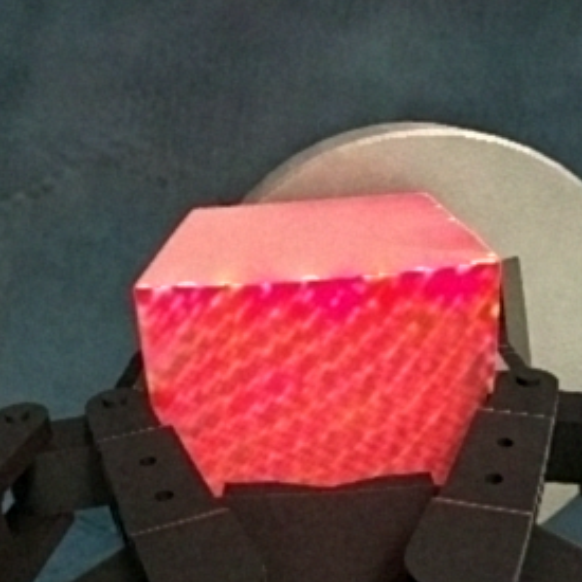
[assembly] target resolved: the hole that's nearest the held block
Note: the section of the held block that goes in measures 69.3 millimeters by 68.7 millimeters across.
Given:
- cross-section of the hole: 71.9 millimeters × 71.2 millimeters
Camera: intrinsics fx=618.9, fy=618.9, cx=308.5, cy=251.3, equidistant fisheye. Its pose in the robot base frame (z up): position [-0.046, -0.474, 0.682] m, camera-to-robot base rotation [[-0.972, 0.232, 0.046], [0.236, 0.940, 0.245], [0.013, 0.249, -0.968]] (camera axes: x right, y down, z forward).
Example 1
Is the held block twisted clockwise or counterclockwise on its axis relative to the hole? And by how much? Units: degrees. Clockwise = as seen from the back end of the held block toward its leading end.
10 degrees clockwise
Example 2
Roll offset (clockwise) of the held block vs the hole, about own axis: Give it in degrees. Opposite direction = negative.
10
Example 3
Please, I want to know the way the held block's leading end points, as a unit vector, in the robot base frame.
[-0.01, -0.01, -1.00]
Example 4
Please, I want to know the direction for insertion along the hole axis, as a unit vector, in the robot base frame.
[0.00, 0.00, -1.00]
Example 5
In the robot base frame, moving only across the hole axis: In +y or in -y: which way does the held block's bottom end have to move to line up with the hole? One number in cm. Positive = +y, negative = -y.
3.4
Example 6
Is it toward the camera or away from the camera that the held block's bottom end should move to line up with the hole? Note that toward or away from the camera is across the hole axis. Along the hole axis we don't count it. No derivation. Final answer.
Away
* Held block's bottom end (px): x=315, y=313
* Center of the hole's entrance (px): x=427, y=386
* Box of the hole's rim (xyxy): [292, 255, 540, 497]
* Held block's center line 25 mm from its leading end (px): x=317, y=347
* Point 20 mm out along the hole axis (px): x=440, y=417
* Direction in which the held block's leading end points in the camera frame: [-0.01, -0.26, 0.97]
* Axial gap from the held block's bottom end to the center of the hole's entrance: 0.1 cm
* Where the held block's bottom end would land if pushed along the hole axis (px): x=315, y=312
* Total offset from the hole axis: 4.4 cm
